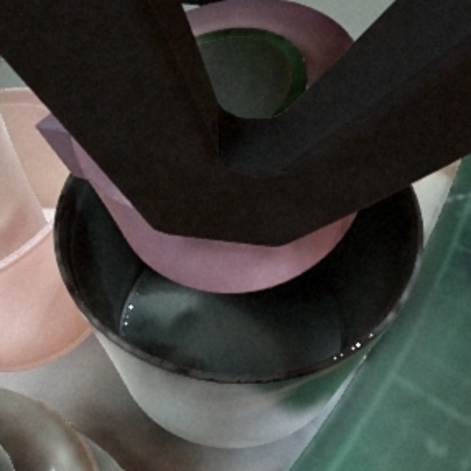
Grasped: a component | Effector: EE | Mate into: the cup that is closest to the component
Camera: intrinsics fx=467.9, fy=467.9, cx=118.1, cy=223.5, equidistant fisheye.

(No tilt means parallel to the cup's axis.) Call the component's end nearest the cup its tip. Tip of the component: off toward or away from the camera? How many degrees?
Away, 5.9°

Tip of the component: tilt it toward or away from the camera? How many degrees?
Toward, 5.9°

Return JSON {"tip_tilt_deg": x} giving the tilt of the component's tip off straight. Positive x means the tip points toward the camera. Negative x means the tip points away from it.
{"tip_tilt_deg": -5.9}

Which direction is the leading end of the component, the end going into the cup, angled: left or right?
right

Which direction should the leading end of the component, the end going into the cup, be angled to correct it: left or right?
left
